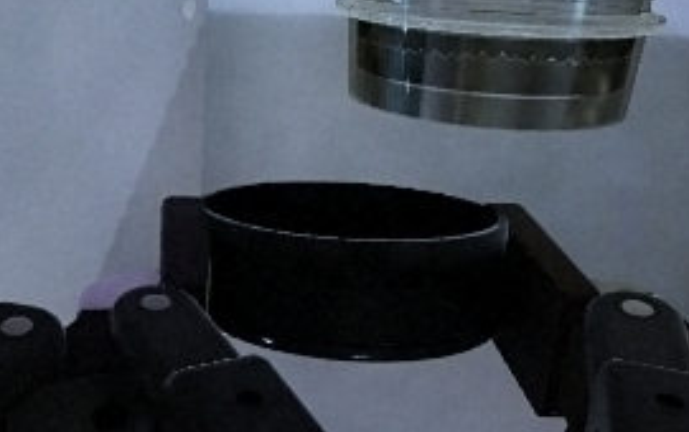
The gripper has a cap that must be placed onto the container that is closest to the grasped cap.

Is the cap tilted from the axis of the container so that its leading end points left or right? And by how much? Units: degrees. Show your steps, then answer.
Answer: Leading end at (347, 206)
10 mm back along its center line: (344, 260)
If it were straight, that would be at (343, 258)
The difference has a component of 2.0 px right
At about 5.57 px/mm, that's 2.0 / 5.57 = 0.4 mm
Its back end leans asin(0.4 / 10) = 2° that way, so its leading end points left
So: left, 2°

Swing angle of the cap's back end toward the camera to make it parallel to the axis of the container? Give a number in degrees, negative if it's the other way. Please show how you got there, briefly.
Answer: Leading end at (347, 206)
10 mm back along its center line: (344, 260)
If it were straight, that would be at (343, 258)
The difference has a component of 2.4 px toward the camera
At about 2.03 px/mm, that's 2.4 / 2.03 = 1.2 mm
Its back end leans asin(1.2 / 10) = 7° that way, so its leading end points away from the camera
So: -7
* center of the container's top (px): (481, 100)
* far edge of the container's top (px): (476, 78)
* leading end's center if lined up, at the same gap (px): (470, 193)
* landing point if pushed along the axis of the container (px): (355, 108)
